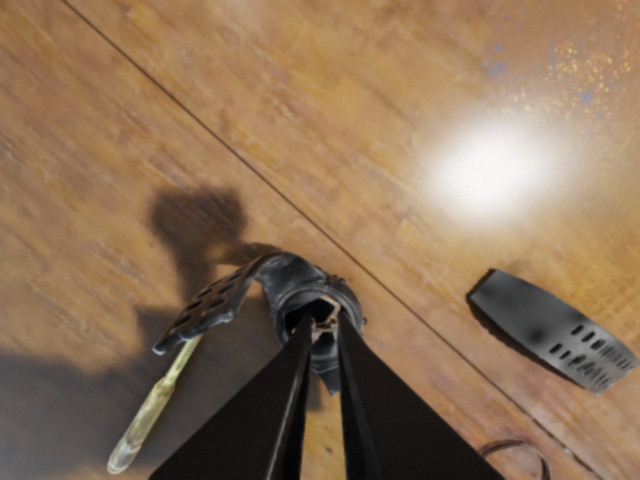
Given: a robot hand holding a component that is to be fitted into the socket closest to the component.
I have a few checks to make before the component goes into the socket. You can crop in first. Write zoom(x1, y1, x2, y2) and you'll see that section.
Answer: zoom(260, 260, 410, 410)
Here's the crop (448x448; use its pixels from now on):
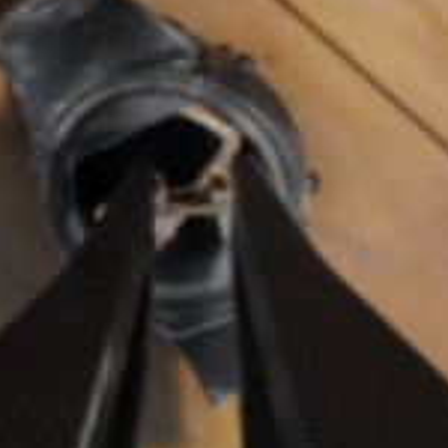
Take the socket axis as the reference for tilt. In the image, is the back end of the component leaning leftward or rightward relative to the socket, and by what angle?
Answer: Rightward, 8°
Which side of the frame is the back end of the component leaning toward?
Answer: Right
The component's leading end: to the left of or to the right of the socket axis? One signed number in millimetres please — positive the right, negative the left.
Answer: 4.2
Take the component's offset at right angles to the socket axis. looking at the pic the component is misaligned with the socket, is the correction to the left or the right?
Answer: to the left
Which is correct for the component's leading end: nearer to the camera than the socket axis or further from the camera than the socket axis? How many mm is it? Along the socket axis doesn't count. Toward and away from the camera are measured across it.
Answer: nearer, 3.6 mm
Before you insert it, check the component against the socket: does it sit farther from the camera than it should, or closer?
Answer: Closer
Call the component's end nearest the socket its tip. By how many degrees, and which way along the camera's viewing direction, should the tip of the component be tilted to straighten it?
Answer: 20° away from the camera
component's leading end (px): (192, 196)
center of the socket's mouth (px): (165, 198)
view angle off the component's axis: 53°
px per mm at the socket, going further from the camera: 5.3
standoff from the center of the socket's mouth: 3.5 mm
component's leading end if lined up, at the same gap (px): (162, 209)
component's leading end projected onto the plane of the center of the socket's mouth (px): (194, 184)
